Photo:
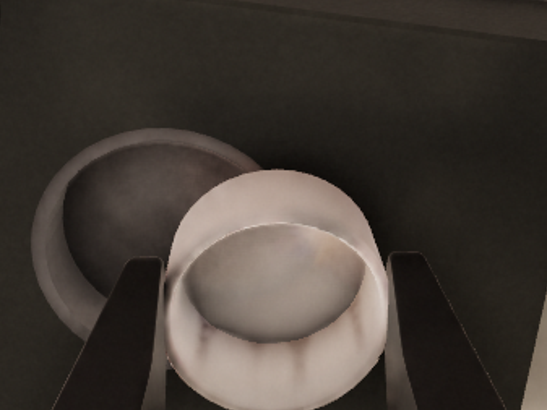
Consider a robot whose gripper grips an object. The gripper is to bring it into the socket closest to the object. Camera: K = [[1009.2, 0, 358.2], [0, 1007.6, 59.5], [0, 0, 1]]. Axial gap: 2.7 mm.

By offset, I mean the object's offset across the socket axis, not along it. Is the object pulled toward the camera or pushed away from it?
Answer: pulled
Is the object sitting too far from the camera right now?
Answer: No
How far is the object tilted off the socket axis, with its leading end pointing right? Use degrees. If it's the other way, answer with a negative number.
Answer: -6
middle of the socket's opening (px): (166, 253)
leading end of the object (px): (273, 258)
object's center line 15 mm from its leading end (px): (277, 322)
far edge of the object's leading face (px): (251, 344)
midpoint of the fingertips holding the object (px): (266, 272)
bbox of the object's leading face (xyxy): [171, 166, 374, 344]
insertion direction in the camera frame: [-0.02, -0.30, 0.95]
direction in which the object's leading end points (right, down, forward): [-0.11, -0.33, 0.94]
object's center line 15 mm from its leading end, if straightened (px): (265, 319)
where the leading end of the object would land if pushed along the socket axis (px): (275, 249)
